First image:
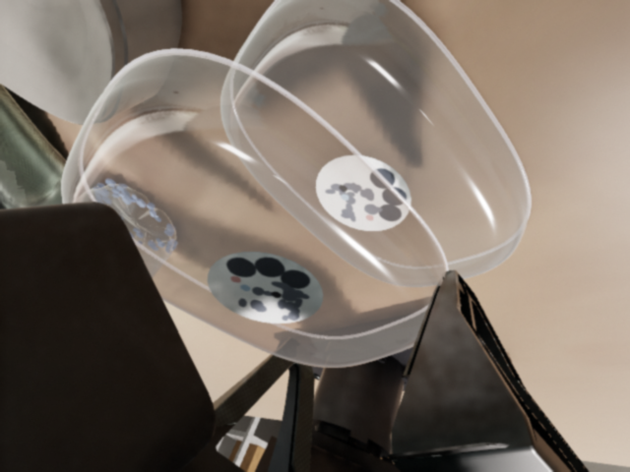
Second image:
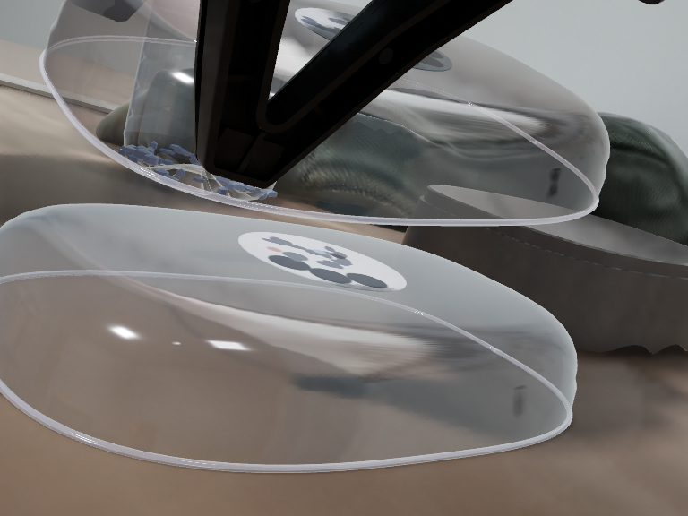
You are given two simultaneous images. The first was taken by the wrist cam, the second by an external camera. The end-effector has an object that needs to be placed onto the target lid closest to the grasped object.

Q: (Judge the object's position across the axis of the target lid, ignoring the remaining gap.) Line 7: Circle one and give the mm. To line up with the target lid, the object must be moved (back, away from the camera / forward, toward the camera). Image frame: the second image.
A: Forward, toward the camera, 24.7 mm

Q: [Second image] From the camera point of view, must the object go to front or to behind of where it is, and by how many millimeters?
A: To front, 24.7 mm

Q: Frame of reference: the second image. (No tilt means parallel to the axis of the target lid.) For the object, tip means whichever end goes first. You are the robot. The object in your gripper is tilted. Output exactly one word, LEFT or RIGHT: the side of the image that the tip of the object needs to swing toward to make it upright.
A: RIGHT

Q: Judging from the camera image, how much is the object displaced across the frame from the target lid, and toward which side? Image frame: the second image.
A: 2.9 mm toward the left

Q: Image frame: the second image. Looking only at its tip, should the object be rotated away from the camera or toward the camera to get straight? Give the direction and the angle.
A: Toward the camera, 15°

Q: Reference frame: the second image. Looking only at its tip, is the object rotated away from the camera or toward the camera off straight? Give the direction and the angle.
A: Away from the camera, 15°

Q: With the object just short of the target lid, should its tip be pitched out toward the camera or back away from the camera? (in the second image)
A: Out toward the camera
